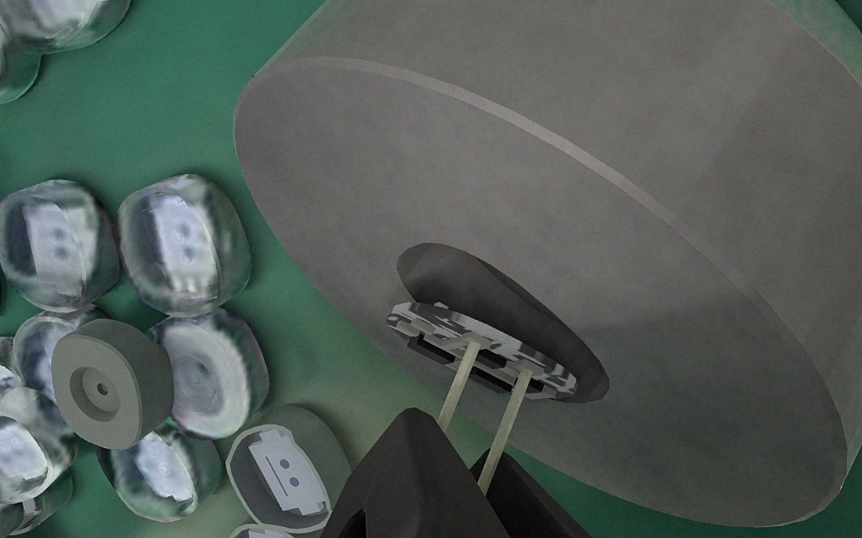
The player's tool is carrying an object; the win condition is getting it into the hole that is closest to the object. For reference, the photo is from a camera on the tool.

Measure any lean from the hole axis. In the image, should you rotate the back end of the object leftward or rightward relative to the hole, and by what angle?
Leftward, 12°
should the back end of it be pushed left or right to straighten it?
left
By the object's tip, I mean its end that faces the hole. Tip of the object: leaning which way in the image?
Left
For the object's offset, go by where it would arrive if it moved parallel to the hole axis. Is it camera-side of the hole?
No.
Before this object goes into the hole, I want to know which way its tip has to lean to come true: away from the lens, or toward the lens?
Away from the lens
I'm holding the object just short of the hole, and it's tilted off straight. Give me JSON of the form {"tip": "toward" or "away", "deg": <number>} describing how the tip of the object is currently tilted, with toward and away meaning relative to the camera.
{"tip": "toward", "deg": 5}
